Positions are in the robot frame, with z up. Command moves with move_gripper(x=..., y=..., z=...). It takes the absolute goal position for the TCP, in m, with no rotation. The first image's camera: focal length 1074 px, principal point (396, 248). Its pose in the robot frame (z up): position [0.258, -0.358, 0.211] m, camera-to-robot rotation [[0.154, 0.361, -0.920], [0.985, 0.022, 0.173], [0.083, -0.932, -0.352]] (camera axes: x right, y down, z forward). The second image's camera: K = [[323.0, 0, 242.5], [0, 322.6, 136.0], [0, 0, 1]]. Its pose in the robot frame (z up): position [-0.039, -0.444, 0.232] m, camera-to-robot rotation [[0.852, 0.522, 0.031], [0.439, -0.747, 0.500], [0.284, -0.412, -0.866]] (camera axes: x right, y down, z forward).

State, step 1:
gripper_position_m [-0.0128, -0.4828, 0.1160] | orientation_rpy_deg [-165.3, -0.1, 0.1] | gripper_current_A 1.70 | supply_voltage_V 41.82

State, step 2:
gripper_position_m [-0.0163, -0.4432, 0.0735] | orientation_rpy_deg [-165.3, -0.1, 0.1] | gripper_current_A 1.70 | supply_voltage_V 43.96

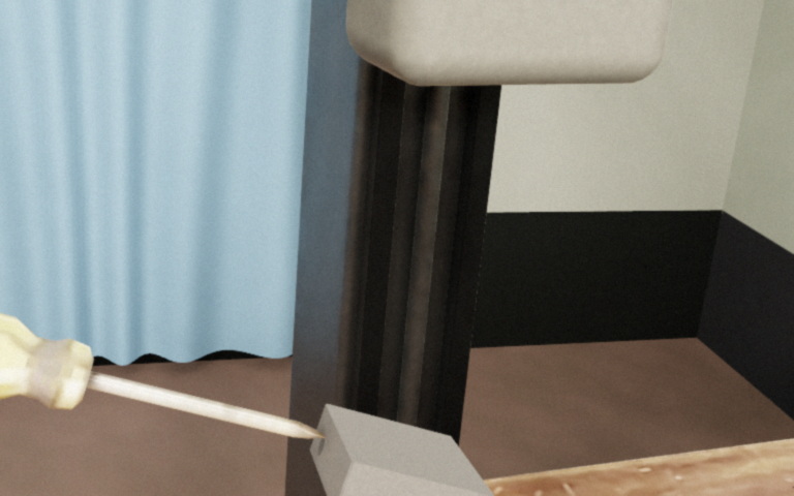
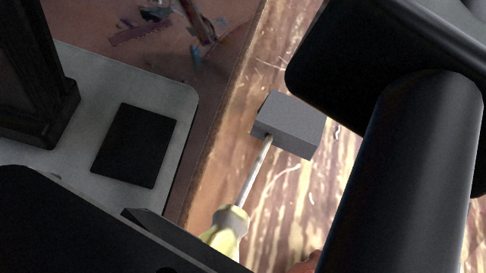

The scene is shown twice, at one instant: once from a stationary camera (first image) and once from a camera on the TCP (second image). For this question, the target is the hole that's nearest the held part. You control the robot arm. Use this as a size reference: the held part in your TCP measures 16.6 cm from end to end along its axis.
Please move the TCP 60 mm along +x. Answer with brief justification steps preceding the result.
Now at [-0.0163, -0.4432, 0.0735]
Move by [0.0600, 0.0000, 0.0000]
x: -0.0163 + 0.0600 = 0.0437
y: -0.4432 + 0.0000 = -0.4432
z: 0.0735 + 0.0000 = 0.0735
Answer: move_gripper(x=0.0437, y=-0.4432, z=0.0735)
